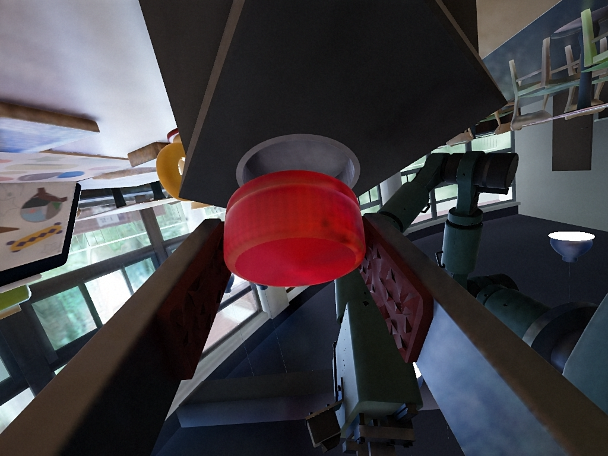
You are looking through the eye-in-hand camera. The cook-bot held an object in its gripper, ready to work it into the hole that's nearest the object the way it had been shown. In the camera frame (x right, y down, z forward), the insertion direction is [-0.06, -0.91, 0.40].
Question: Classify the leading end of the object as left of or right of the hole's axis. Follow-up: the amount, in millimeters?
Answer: Left, 2.5 mm
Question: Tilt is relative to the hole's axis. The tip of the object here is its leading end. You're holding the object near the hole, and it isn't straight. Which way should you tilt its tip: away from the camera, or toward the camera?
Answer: toward
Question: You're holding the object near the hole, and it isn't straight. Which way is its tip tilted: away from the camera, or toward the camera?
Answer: away
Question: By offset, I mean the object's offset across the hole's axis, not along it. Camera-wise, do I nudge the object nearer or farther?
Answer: farther
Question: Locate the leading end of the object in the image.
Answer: (293,216)
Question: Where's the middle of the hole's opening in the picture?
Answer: (298,180)
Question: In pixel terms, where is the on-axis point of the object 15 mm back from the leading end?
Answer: (296,259)
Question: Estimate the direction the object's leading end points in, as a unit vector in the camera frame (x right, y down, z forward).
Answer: [-0.07, -0.84, 0.53]
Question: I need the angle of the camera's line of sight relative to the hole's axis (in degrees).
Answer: 55°
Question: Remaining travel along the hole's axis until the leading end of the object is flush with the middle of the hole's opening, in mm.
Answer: 19.6 mm
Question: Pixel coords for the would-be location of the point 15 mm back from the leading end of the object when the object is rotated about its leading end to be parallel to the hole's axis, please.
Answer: (295,262)
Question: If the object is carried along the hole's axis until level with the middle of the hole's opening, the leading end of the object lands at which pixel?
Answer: (291,167)
